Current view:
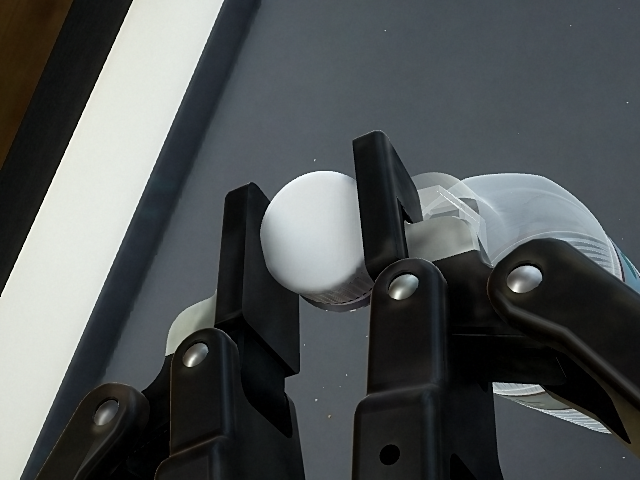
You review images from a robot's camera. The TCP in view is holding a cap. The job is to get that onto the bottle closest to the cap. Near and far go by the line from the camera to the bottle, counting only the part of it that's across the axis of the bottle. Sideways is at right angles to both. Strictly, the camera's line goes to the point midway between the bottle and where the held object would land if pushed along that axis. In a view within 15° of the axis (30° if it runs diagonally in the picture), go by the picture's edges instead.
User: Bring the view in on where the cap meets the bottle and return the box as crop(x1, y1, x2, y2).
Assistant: crop(290, 120, 590, 420)
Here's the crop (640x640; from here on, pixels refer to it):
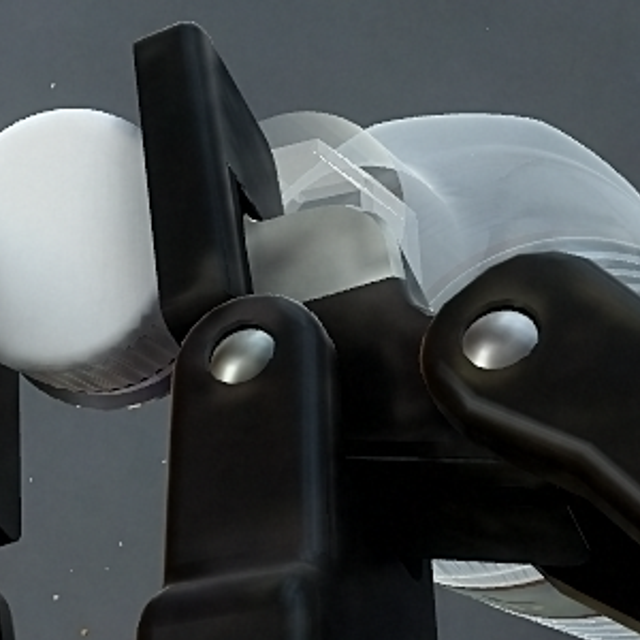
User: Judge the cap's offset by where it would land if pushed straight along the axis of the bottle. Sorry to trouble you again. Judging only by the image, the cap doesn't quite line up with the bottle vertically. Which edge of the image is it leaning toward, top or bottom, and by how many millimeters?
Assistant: Bottom, 13.4 mm
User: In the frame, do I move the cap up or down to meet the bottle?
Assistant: up
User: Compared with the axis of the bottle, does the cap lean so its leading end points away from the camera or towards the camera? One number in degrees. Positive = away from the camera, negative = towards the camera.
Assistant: 10.4
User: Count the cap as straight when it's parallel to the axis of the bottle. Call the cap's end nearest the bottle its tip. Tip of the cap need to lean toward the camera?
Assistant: Yes
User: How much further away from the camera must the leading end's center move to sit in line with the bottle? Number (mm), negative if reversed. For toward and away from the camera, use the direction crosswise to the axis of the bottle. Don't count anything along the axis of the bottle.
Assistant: -3.2
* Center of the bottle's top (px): (287, 231)
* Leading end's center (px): (117, 277)
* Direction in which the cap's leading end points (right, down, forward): [0.39, 0.25, 0.89]
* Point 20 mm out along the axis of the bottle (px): (199, 169)
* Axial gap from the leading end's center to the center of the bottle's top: 17.8 mm
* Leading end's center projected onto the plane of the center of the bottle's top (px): (200, 322)
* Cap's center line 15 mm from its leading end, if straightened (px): (34, 232)
